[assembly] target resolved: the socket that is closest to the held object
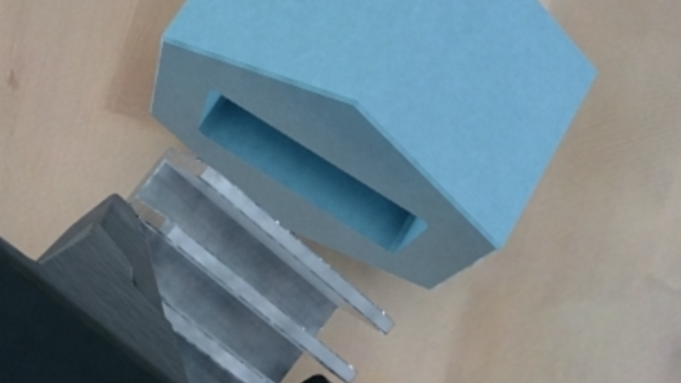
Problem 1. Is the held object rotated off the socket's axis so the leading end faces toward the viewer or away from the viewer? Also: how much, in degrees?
Toward, 11°
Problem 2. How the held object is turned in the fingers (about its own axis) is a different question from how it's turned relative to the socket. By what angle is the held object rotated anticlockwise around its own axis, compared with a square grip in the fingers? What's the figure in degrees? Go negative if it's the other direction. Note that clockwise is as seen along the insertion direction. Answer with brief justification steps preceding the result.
Across its leading end, its midline runs from (188, 154) to (367, 306)
Square in the fingers, that would run from (187, 154) to (367, 306)
So it's rolled about 1° clockwise
=> -1
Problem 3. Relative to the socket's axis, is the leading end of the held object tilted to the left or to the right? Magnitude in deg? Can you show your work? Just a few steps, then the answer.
Leading end at (281, 233)
20 mm back along its center line: (204, 332)
If it were straight, that would be at (216, 338)
The difference has a component of 13.0 px to the left
At about 6.36 px/mm, that's 13.0 / 6.36 = 2.0 mm
Its back end leans asin(2.0 / 20) = 6° that way, so its leading end points to the right
=> Right, 6°
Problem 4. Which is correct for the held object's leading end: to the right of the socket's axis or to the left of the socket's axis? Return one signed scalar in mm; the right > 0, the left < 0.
1.6
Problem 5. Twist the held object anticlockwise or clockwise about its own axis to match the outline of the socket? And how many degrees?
Anticlockwise, 26°
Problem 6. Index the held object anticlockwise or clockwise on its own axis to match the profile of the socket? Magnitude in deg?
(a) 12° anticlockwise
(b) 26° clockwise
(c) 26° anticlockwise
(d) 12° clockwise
c
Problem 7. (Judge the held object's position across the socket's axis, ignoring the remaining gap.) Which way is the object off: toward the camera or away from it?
Toward the camera, 12.5 mm.
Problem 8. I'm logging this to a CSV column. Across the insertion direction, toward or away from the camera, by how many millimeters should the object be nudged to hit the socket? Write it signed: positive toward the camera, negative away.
-12.5
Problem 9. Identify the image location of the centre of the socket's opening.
(306, 175)
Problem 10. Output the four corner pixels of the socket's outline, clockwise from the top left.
(210, 87), (430, 225), (393, 254), (197, 131)
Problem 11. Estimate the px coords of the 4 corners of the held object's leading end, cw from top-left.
(166, 144), (212, 165), (399, 325), (337, 289)
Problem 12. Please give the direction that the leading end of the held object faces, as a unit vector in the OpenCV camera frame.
[0.62, -0.78, 0.10]
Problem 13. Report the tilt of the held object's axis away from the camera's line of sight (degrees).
85°
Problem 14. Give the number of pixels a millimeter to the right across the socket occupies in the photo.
5.7
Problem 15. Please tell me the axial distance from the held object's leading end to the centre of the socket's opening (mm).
15.2 mm
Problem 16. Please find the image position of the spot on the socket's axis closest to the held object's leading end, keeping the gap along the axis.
(262, 246)
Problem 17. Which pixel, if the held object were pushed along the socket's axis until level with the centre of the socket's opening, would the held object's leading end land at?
(328, 158)
